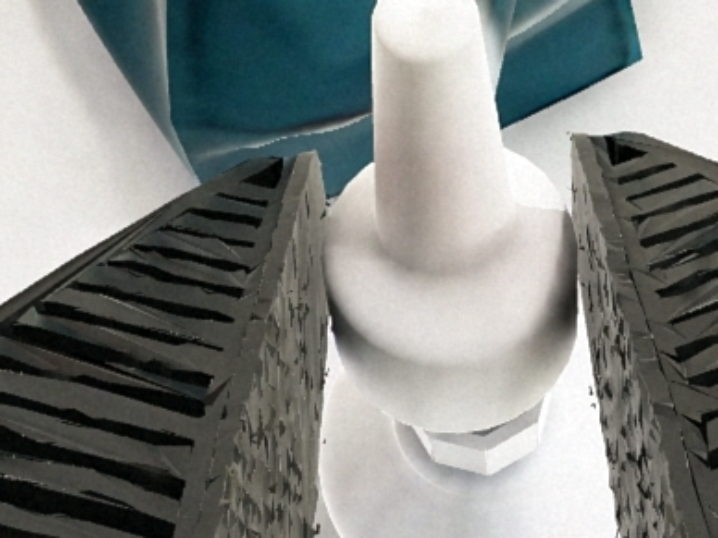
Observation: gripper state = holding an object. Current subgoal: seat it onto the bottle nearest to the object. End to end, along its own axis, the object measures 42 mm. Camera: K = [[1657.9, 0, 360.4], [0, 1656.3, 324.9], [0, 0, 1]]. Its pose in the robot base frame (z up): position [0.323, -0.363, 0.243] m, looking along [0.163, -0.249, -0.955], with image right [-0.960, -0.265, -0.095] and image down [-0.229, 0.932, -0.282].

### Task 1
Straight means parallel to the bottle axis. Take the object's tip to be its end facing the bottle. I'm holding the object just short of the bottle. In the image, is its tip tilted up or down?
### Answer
Down
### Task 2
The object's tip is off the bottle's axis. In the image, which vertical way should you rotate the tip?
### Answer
Up
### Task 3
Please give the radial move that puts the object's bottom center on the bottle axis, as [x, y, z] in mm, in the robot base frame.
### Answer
[-0.2, -2.6, 0.0]
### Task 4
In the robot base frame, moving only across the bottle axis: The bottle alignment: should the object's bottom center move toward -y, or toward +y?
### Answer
-y
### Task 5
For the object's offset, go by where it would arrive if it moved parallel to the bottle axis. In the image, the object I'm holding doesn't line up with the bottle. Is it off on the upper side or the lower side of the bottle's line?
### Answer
lower
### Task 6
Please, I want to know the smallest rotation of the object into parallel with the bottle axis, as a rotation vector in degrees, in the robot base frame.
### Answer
[-9, -3, 0]
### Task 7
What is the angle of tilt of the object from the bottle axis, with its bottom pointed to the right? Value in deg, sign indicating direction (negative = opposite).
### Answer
0
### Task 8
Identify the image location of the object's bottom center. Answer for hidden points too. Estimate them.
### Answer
[455, 325]
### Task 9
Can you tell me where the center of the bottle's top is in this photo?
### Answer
[475, 376]
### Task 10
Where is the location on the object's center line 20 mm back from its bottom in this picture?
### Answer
[443, 201]
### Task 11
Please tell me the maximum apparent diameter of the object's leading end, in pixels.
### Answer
242
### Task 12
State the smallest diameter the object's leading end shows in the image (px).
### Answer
216
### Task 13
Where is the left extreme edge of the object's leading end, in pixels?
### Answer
[334, 329]
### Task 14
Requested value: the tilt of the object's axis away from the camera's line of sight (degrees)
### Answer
26
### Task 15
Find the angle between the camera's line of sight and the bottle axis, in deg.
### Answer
15
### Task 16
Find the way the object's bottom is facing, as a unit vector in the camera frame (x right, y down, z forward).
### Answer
[0.09, 0.43, 0.90]
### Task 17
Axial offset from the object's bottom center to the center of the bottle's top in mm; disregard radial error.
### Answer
Hard to tell from nearly end-on: probably 16 to 33 mm. A look from the side would help.
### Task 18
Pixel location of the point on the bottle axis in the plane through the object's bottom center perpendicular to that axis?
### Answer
[466, 296]
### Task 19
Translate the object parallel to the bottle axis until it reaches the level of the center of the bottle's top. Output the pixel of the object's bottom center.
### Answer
[466, 401]
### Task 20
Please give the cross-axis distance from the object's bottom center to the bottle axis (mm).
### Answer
2.6
